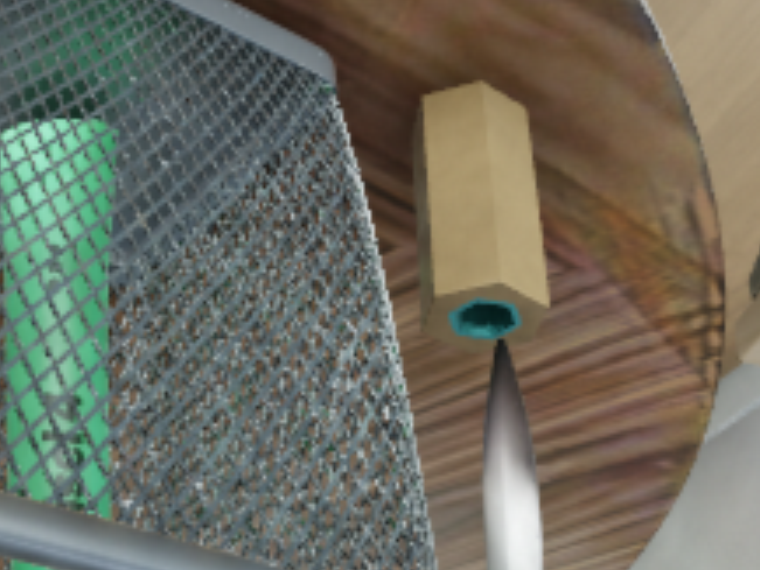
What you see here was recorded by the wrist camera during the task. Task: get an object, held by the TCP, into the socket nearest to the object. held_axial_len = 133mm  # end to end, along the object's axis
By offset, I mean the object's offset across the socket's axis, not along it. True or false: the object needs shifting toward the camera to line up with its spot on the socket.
True
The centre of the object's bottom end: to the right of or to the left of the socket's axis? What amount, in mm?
right, 2.2 mm
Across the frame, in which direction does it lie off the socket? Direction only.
right
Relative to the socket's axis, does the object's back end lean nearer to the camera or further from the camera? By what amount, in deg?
further, 5.4 degrees
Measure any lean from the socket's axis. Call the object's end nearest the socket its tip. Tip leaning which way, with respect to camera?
Toward the camera.
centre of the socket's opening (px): [484, 319]
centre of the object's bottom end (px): [501, 341]
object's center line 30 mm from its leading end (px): [512, 520]
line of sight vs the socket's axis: 55.4 degrees
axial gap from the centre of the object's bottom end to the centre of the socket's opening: 2.2 mm
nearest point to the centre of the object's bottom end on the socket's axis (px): [485, 331]
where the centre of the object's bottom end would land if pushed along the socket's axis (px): [500, 329]
